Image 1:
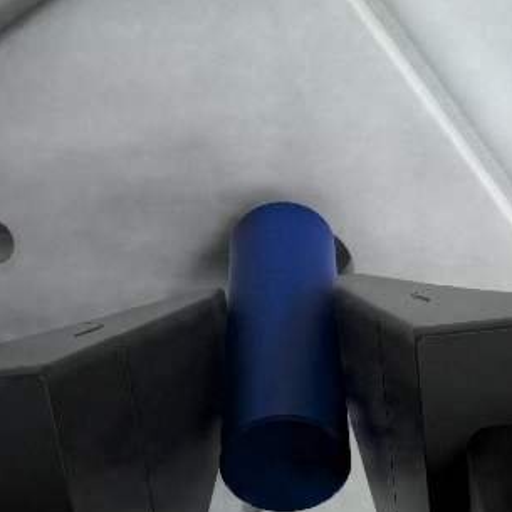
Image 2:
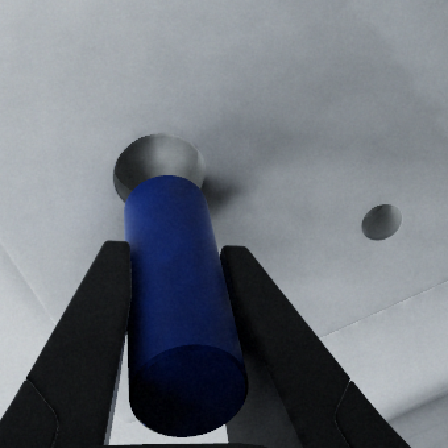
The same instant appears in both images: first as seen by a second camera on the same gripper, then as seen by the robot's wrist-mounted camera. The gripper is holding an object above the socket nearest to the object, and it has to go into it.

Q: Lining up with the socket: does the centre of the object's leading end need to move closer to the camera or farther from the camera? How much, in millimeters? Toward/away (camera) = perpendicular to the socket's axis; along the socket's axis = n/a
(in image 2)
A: closer, 6.7 mm
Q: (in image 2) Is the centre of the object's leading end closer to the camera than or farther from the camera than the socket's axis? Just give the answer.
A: farther
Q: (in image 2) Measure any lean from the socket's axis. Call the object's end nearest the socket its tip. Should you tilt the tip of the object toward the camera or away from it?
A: toward
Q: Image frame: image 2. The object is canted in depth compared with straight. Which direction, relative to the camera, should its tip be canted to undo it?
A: Toward the camera
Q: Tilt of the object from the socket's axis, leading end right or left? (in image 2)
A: right
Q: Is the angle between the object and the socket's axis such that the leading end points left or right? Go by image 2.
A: right
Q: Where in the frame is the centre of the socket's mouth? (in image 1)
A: (298, 270)
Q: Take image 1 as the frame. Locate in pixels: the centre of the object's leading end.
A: (282, 244)
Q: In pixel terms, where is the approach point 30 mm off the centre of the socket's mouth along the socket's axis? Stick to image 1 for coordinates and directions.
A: (289, 392)
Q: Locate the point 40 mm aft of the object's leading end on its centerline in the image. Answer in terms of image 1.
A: (284, 417)
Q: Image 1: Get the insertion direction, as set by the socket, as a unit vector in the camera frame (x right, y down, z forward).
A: [0.03, -0.53, 0.85]
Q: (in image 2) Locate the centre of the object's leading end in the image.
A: (166, 211)
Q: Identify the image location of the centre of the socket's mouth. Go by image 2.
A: (159, 175)
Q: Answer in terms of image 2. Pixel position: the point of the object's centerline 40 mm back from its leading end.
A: (183, 350)
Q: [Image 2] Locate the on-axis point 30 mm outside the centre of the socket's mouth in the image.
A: (182, 266)
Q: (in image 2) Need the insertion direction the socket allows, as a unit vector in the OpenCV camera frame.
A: [-0.22, -0.43, 0.88]
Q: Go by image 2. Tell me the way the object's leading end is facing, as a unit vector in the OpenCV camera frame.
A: [-0.17, -0.41, 0.90]
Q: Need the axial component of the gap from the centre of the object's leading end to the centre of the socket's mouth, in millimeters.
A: 2.3 mm
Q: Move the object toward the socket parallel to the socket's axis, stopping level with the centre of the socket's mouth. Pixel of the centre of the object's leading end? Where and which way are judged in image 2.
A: (164, 205)
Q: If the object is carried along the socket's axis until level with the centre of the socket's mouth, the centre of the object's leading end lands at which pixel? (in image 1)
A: (283, 236)
